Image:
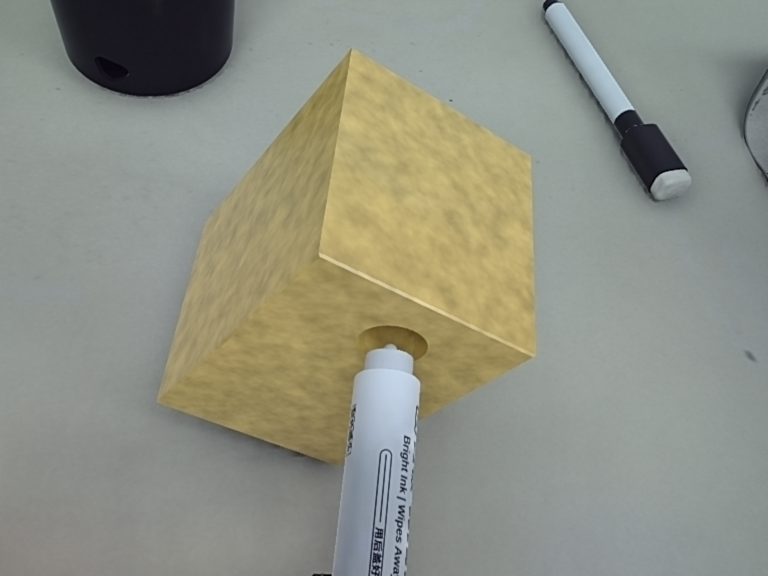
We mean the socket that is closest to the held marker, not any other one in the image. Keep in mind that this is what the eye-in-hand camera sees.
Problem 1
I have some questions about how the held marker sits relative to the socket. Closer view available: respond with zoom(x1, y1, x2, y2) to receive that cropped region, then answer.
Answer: zoom(160, 166, 570, 576)
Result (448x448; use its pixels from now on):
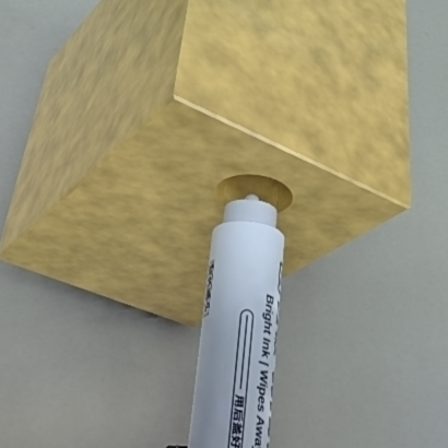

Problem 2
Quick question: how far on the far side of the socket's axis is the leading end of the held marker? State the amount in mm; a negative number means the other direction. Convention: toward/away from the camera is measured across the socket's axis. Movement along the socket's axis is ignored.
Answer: -4.2

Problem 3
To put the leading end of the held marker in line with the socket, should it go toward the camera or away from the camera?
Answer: Away

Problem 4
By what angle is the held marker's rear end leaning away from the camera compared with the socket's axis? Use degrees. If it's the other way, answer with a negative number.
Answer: 7

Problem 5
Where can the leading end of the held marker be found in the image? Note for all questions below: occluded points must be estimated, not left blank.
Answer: (252, 194)

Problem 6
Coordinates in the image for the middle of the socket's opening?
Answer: (253, 195)

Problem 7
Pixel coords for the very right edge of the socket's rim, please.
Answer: (292, 199)

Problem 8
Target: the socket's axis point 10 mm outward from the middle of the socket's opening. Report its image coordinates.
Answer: (249, 241)

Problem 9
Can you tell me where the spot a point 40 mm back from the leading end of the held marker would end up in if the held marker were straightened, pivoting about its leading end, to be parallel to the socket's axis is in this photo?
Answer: (233, 402)

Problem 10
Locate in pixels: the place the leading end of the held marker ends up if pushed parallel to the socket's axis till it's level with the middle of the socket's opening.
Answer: (253, 184)

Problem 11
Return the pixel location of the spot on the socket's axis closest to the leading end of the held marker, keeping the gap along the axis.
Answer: (252, 206)
